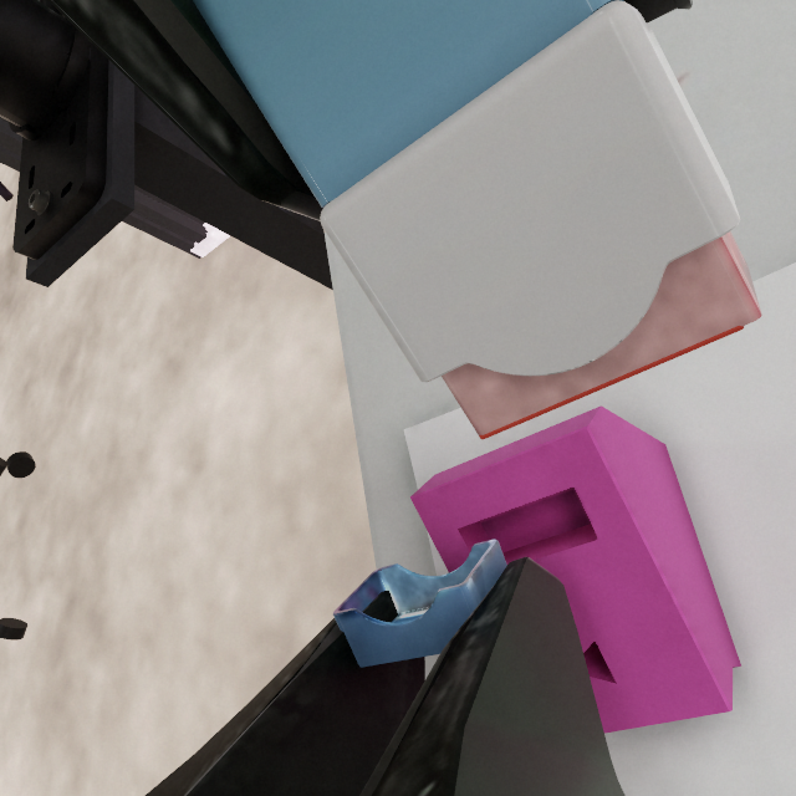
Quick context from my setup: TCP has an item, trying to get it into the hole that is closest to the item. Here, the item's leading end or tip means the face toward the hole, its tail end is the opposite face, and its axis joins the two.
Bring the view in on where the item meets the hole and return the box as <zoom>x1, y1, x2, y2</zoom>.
<zoom>330, 400, 640, 710</zoom>
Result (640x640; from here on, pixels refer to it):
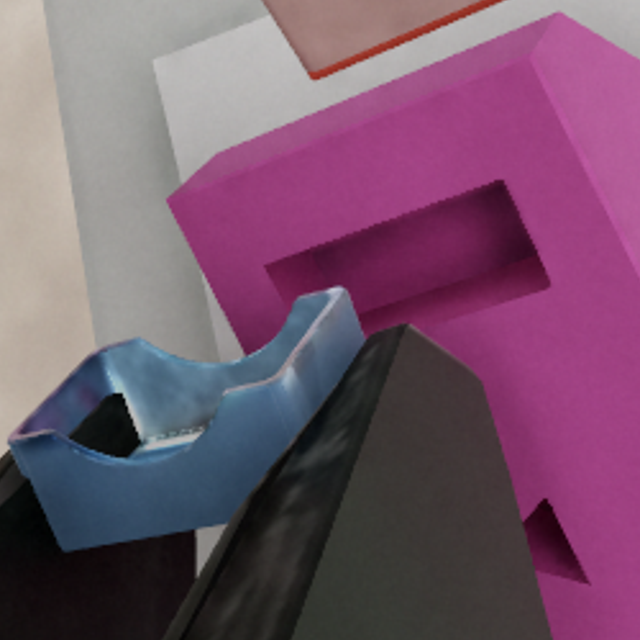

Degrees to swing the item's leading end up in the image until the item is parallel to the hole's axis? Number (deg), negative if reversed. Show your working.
Leading end at (239, 370)
10 mm back along its center line: (189, 434)
If it were straight, that would be at (189, 435)
The difference has a component of 0.7 px up in the image
At about 12.33 px/mm, that's 0.7 / 12.33 = 0.1 mm
Its tail end leans asin(0.1 / 10) = 1° that way, so its leading end points down in the image
So: 1

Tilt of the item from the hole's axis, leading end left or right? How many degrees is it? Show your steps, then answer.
Leading end at (239, 370)
10 mm back along its center line: (189, 434)
If it were straight, that would be at (189, 435)
The difference has a component of 0.2 px left
At about 13.23 px/mm, that's 0.2 / 13.23 = 0.0 mm
Its tail end leans asin(0.0 / 10) = 0° that way
So: 0°

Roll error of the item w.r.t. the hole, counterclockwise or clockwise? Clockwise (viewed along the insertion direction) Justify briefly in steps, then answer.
Across its leading end, its midline runs from (216, 316) to (262, 423)
Matched to the hole, that would run from (212, 317) to (266, 422)
So it's rolled about 4° clockwise
So: Clockwise

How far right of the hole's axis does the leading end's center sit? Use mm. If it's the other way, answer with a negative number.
-7.4

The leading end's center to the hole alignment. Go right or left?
Right

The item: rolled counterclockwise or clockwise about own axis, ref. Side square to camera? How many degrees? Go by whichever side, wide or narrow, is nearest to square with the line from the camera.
33° clockwise

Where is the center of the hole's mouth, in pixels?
(403, 275)

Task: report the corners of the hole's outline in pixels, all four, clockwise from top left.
(263, 265), (502, 178), (557, 286), (313, 363)

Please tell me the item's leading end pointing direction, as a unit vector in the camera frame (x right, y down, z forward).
[0.42, -0.24, 0.88]

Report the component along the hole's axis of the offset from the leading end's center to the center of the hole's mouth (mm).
21.4

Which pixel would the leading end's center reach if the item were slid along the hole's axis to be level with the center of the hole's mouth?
(324, 259)
